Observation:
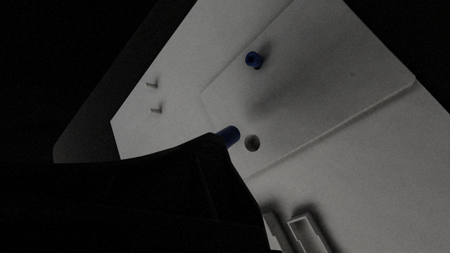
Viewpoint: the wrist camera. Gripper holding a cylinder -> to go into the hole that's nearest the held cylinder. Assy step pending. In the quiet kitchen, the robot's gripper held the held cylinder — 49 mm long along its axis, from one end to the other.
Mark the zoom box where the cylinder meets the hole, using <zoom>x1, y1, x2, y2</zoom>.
<zoom>200, 90, 300, 190</zoom>
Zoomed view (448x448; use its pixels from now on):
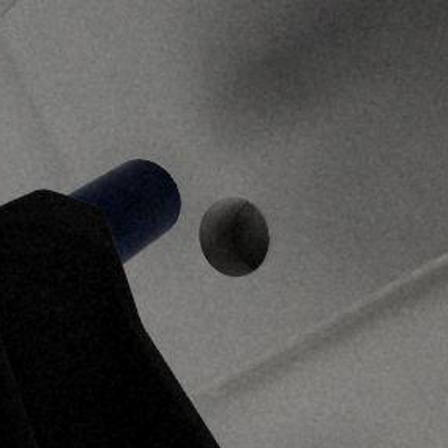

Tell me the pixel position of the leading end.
(145, 197)

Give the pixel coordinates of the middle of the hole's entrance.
(233, 236)

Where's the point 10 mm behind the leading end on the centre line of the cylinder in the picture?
(118, 214)

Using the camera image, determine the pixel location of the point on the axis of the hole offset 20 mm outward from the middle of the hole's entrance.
(180, 241)

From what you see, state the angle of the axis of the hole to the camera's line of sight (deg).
30 degrees

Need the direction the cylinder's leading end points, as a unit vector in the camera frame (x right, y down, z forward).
[0.51, -0.28, 0.81]

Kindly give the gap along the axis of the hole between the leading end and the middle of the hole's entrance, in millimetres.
25 mm

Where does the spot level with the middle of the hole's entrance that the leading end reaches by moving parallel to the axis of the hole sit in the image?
(214, 195)

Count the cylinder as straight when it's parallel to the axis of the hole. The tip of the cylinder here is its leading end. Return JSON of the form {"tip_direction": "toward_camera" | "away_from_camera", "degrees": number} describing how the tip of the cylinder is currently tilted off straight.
{"tip_direction": "away_from_camera", "degrees": 4}

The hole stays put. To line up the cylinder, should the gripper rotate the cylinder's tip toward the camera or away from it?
Rotate the tip 4° toward the camera.

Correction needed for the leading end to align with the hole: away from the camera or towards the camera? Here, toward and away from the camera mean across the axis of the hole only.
towards

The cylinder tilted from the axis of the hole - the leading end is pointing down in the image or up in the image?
up

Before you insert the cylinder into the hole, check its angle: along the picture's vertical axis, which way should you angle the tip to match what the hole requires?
Down
